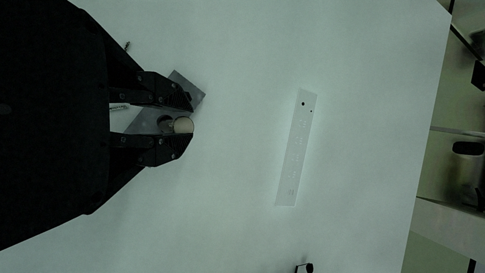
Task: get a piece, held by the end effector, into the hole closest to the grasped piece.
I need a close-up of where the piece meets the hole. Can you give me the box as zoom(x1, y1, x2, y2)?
zoom(100, 70, 200, 170)
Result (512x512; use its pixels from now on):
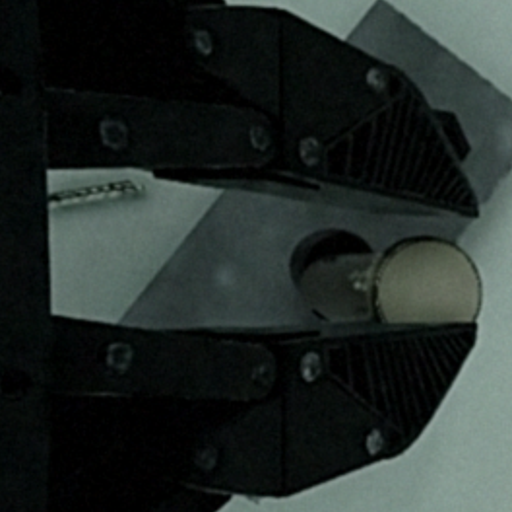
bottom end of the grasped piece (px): (336, 288)
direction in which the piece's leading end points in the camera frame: [-0.70, -0.06, 0.71]
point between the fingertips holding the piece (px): (429, 292)
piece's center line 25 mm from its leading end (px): (368, 290)
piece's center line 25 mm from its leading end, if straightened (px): (323, 289)
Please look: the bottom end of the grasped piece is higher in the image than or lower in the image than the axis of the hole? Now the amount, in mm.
lower, 5.9 mm
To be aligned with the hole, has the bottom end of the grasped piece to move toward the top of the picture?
yes
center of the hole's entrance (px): (334, 268)
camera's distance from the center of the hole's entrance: 26.5 cm
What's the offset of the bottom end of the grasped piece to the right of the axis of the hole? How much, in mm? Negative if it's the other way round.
+1.5
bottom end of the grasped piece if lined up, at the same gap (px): (330, 268)
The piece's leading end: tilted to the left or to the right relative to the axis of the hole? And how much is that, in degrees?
left, 24.7°
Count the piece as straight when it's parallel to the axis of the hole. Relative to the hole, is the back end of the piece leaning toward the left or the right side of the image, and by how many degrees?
Toward the right side, 24.7 degrees
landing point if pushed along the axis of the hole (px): (340, 288)
